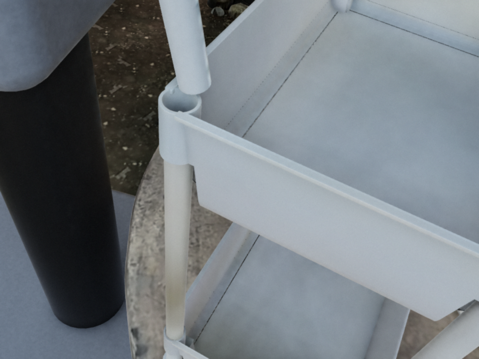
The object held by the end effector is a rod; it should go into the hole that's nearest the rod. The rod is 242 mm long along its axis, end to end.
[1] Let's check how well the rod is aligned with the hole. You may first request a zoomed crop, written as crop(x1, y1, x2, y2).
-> crop(120, 0, 270, 150)
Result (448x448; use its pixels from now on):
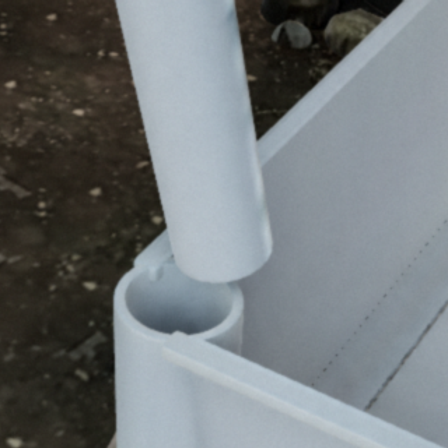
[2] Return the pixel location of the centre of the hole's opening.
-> [179, 298]
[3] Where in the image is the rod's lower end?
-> [223, 251]
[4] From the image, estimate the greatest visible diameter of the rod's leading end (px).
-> 100
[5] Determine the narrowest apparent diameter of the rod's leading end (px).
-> 63
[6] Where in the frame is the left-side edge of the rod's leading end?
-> [174, 255]
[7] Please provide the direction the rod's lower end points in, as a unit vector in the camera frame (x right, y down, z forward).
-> [0.08, 0.63, 0.77]
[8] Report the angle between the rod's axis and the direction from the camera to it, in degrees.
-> 52
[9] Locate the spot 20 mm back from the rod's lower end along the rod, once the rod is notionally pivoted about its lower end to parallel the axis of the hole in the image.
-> [229, 132]
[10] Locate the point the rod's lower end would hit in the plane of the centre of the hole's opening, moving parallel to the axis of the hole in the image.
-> [222, 266]
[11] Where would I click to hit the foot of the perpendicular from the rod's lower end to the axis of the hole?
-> [179, 282]
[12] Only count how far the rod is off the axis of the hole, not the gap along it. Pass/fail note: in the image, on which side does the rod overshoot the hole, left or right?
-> Right
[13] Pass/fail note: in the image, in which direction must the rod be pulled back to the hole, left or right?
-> Left
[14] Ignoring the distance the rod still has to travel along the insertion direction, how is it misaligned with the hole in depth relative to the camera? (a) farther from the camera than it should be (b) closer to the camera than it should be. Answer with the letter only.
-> a
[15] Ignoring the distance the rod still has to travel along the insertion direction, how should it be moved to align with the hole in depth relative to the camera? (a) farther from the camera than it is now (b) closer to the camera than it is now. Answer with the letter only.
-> b
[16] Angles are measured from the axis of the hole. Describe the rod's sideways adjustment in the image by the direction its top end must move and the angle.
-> Right, 11°
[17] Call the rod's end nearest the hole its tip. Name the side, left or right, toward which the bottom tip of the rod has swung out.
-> right
